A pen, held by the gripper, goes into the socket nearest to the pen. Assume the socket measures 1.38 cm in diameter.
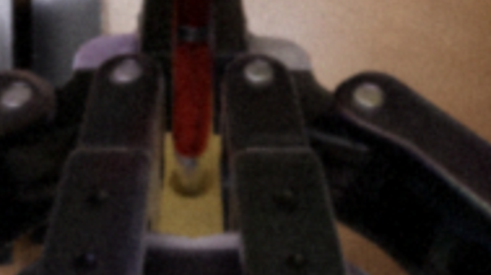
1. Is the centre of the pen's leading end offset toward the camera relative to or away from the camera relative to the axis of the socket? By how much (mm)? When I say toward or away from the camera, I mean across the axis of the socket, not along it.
toward, 3.4 mm
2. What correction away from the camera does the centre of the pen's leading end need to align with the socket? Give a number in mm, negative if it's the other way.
3.4
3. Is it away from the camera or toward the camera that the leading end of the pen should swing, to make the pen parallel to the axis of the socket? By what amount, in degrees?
away, 1 degree
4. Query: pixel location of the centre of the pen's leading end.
(190, 186)
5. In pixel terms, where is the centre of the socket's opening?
(190, 181)
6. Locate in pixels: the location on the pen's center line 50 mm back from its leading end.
(191, 39)
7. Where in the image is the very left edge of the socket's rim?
(168, 180)
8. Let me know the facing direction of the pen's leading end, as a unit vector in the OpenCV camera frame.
[-0.02, 0.90, 0.43]
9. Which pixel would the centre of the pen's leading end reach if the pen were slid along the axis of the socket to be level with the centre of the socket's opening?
(190, 189)
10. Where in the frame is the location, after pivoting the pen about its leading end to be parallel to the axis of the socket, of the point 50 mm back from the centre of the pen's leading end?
(194, 41)
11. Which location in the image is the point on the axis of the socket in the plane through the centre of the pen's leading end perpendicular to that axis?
(191, 178)
